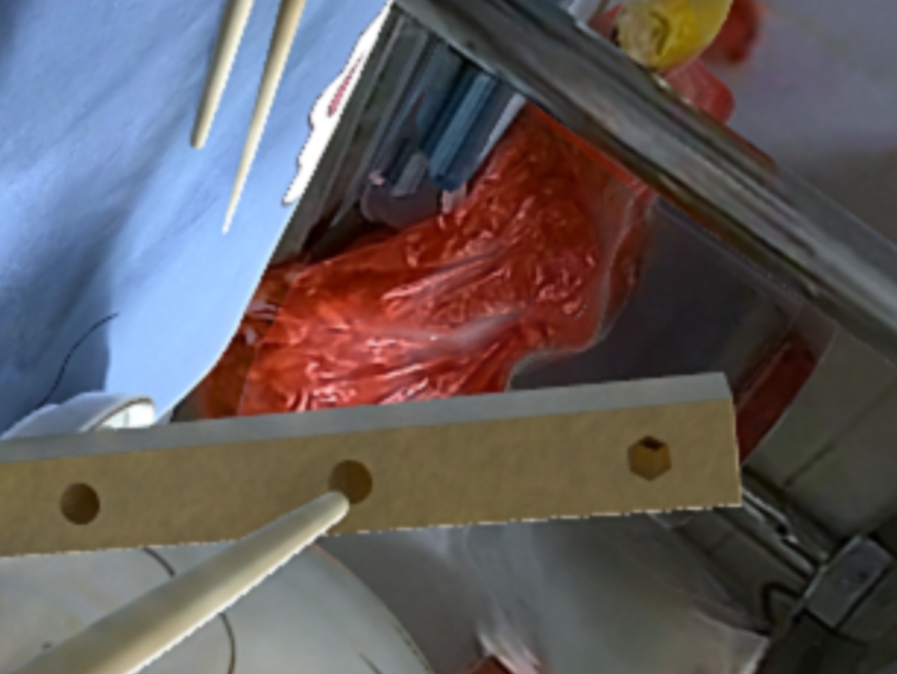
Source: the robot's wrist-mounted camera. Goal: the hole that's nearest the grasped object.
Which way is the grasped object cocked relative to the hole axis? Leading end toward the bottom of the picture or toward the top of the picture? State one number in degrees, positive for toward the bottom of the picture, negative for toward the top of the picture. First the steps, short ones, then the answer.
Leading end at [337, 503]
50 mm back along its center line: [218, 579]
If it were straight, that would be at [241, 570]
The difference has a component of 10.9 px toward the bottom of the picture
At about 8.83 px/mm, that's 10.9 / 8.83 = 1.2 mm
Its rear end leans asin(1.2 / 50) = 1° that way, so its leading end points toward the top of the picture
Final answer: -1
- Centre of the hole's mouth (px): [350, 482]
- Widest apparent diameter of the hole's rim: 45 px
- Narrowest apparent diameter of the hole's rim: 43 px
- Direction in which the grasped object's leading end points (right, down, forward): [0.31, -0.13, 0.94]
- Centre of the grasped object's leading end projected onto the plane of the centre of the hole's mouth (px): [371, 479]
